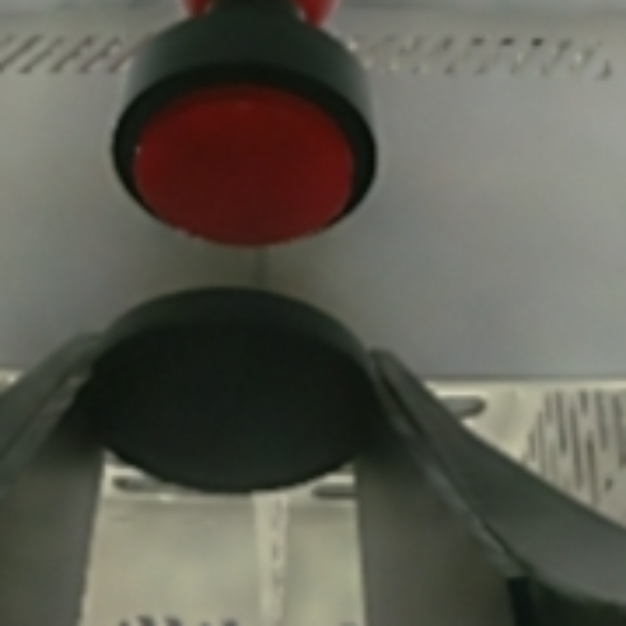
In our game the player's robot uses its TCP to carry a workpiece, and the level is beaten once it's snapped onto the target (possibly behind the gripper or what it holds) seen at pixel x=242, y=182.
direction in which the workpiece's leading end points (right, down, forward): [0.04, -0.67, 0.75]
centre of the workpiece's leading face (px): (231, 382)
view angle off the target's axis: 49°
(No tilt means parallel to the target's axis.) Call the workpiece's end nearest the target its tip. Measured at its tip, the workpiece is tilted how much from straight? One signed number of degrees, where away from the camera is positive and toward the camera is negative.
+7°
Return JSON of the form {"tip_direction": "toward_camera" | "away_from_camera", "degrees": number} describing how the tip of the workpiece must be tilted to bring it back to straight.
{"tip_direction": "toward_camera", "degrees": 7}
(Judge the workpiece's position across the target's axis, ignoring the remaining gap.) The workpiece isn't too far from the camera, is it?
Yes, it is.
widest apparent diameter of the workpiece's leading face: 286 px
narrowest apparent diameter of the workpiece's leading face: 175 px
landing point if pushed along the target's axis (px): (241, 245)
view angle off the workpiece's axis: 53°
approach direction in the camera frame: [0.05, -0.76, 0.65]
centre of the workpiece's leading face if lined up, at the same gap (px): (231, 324)
